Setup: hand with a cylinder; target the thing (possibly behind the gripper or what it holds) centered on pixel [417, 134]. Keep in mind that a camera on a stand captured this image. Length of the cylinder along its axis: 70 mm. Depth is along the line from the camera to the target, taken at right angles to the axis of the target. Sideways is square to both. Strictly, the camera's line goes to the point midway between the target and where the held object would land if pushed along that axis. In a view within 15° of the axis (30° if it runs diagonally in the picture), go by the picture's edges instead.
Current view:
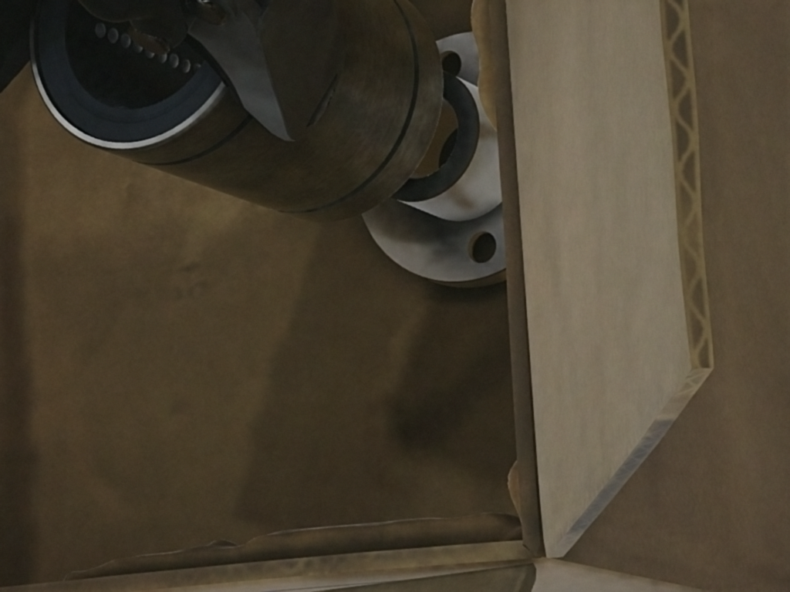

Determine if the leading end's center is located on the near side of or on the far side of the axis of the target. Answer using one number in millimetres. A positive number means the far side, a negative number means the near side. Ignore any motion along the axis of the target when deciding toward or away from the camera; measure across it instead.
+15.1

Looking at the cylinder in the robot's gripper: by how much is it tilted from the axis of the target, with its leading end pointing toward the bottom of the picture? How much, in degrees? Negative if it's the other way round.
-1
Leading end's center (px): (336, 100)
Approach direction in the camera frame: [0.50, 0.17, 0.85]
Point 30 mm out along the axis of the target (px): (343, 100)
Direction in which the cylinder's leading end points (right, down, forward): [0.50, 0.16, 0.85]

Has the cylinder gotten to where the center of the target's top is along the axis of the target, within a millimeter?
No
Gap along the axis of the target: 10.2 mm
